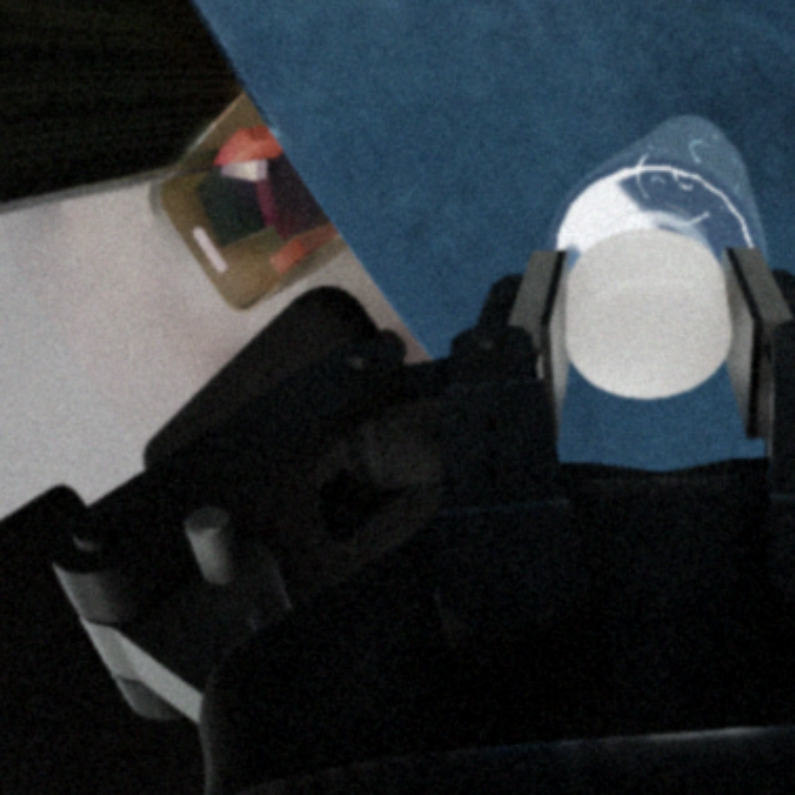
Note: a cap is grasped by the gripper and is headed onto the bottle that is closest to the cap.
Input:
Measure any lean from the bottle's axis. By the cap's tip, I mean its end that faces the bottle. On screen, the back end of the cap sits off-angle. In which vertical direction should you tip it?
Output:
Up
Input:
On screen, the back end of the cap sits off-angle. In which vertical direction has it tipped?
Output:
Down
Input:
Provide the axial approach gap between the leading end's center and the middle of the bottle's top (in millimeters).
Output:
32.0 mm
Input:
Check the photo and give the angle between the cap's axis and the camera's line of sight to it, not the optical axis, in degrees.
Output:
40 degrees
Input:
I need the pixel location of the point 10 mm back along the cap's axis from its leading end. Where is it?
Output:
(648, 327)
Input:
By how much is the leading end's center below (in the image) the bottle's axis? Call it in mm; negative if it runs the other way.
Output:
-4.6
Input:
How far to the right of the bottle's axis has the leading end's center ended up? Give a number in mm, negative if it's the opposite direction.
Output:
1.8
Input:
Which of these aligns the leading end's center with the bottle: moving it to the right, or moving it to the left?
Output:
left
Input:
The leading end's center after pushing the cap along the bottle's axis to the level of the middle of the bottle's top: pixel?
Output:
(659, 257)
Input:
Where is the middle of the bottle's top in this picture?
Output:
(652, 276)
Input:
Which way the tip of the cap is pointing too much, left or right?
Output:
It points too much to the left.
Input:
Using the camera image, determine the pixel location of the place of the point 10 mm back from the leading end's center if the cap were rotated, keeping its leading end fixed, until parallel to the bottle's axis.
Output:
(640, 308)
